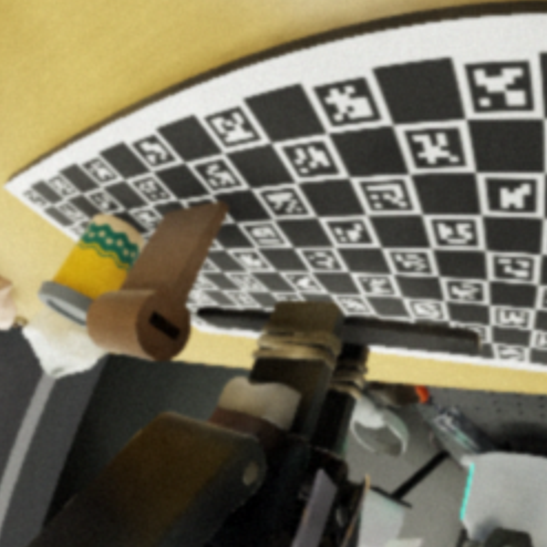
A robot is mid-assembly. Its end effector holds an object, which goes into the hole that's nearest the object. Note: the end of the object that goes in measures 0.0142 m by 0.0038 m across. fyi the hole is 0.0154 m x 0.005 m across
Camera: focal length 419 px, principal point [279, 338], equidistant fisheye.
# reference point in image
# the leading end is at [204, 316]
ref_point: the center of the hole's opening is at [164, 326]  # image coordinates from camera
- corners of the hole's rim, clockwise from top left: [153, 309], [181, 330], [176, 341], [147, 322]
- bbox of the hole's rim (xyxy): [147, 309, 181, 341]
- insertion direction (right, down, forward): [-0.79, -0.08, 0.61]
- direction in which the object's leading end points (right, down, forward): [-0.79, -0.10, 0.61]
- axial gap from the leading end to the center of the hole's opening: 1.4 mm
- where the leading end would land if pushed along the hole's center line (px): [201, 316]
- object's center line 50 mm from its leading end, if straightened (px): [309, 323]
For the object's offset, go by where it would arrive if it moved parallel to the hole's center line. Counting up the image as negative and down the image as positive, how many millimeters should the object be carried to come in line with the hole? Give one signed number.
+5.0 mm
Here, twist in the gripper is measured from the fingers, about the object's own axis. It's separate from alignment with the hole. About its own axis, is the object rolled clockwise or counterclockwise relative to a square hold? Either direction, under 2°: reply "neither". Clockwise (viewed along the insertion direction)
counterclockwise
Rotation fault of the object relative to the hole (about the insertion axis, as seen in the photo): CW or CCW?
CCW
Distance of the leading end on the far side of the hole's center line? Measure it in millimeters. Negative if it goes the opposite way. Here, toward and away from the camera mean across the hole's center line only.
17.9
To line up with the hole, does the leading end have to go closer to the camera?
yes
